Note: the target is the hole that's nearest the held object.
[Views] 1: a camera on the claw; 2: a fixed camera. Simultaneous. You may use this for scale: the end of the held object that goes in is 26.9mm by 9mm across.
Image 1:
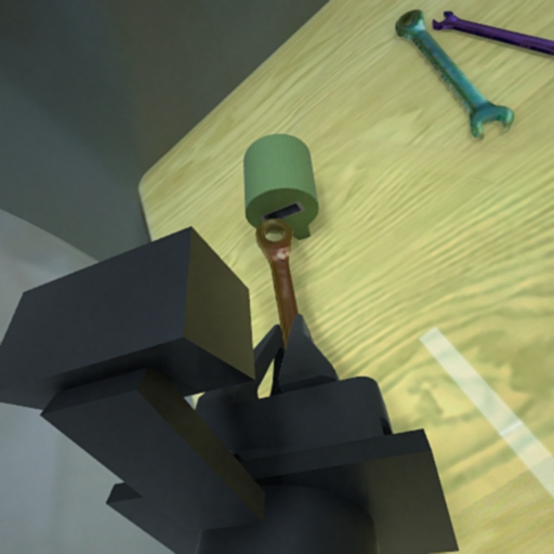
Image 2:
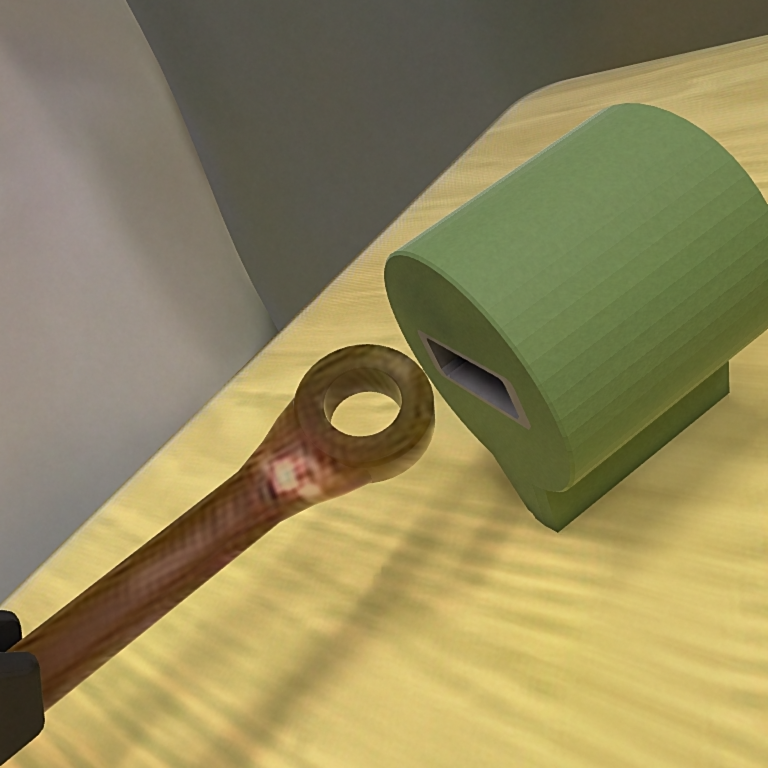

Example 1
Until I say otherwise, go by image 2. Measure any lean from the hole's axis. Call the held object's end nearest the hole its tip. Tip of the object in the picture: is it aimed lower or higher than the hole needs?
higher
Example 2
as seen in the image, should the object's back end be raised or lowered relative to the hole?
it should be raised.
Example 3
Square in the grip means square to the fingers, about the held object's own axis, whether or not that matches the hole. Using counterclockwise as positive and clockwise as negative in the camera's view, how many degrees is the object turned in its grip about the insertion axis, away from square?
-22.8°
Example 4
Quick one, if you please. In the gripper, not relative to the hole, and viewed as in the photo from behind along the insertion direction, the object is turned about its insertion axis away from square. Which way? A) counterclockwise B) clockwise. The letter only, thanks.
B
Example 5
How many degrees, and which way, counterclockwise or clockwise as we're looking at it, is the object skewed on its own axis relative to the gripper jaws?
22.8 degrees clockwise
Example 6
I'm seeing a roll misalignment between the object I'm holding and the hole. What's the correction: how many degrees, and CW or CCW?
30.9° CCW
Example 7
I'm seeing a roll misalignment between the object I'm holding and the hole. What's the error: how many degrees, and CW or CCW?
30.9° CW
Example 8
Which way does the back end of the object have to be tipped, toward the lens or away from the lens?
Away from the lens
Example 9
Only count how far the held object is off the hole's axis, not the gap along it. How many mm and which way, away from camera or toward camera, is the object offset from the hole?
5 mm away from the camera.
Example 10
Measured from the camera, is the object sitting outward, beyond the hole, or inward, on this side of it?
Outward
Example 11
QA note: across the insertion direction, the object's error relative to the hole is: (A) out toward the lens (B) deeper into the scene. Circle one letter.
B
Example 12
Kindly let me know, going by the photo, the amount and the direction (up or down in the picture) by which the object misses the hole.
Up, 7 mm
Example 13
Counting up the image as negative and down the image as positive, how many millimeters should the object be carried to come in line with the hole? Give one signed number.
+7 mm
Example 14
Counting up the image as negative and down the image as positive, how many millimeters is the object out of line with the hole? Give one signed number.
-7 mm
